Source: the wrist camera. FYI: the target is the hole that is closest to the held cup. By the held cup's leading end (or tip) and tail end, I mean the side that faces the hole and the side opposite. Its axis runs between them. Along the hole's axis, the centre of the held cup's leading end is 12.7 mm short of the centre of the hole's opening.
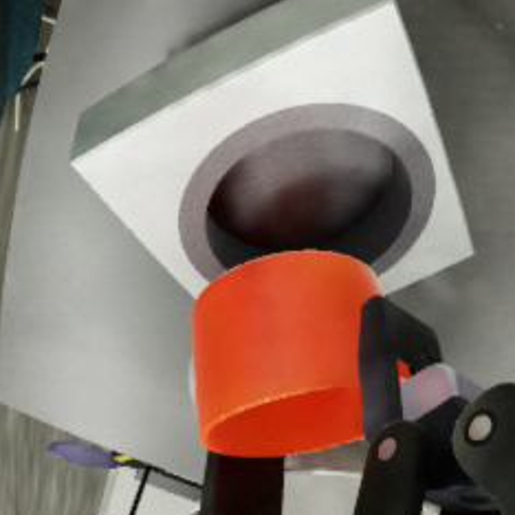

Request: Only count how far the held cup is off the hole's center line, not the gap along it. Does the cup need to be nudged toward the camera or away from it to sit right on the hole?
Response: Toward it
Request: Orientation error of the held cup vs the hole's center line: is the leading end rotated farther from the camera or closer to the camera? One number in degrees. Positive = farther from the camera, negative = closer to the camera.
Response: -10
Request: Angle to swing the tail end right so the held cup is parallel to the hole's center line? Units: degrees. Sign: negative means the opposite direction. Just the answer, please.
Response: +2
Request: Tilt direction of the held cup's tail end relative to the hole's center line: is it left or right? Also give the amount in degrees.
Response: left, 2°
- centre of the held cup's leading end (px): (285,300)
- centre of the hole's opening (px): (311,218)
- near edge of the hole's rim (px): (291,132)
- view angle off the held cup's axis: 61°
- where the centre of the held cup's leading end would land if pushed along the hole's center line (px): (277,266)
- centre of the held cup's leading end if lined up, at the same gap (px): (322,252)
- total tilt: 11°
